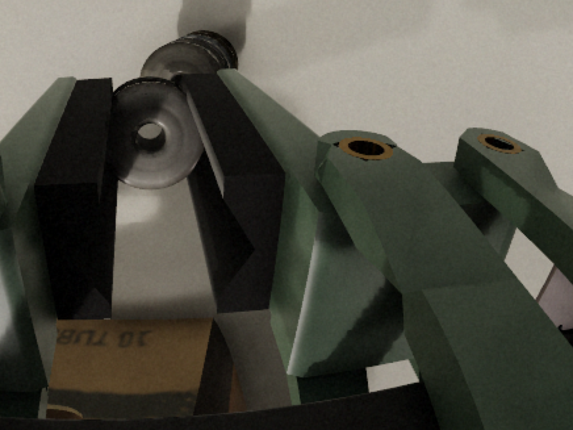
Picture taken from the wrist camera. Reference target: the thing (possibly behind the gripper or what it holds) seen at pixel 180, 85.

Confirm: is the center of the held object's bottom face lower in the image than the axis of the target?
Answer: Yes
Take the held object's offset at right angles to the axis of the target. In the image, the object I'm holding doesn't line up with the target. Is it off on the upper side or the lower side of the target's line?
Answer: lower
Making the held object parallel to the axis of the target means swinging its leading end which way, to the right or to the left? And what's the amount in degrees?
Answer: 16° right
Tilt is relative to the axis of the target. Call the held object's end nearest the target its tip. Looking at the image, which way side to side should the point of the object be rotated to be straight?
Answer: Right
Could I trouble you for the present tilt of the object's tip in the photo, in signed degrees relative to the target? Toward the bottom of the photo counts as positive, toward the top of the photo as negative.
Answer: +5°
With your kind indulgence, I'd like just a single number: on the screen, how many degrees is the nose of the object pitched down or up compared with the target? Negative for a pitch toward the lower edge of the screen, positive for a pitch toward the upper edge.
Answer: -5°
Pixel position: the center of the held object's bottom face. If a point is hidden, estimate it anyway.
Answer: [149, 125]
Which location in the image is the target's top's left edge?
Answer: [138, 82]
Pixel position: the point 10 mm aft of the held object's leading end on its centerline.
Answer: [150, 136]
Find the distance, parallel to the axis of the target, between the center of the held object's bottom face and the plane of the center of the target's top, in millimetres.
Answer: 18 mm
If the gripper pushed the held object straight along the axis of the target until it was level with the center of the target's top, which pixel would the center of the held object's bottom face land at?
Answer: [166, 106]
